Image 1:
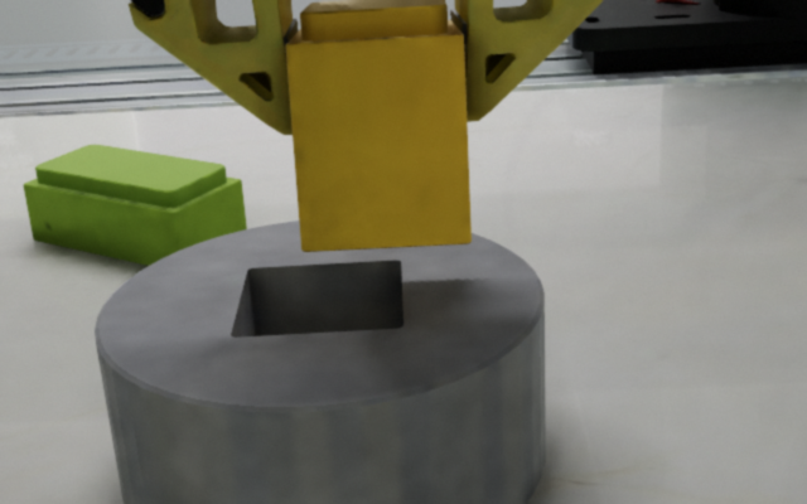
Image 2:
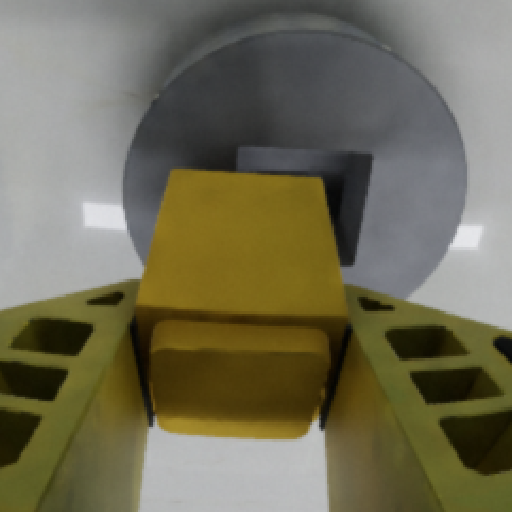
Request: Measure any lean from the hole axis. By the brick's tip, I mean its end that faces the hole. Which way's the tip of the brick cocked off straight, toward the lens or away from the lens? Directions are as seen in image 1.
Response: Toward

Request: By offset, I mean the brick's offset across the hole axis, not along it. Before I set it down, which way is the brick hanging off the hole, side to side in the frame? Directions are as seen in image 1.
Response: Right

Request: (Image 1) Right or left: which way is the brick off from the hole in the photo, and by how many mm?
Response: Right, 14 mm

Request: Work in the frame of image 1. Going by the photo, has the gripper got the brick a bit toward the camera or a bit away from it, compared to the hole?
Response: A bit toward the camera, 3 mm.

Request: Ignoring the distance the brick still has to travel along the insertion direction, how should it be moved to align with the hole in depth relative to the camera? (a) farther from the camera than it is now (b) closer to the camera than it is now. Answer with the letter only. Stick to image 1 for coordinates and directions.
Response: a

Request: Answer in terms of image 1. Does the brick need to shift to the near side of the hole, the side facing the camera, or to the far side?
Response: far
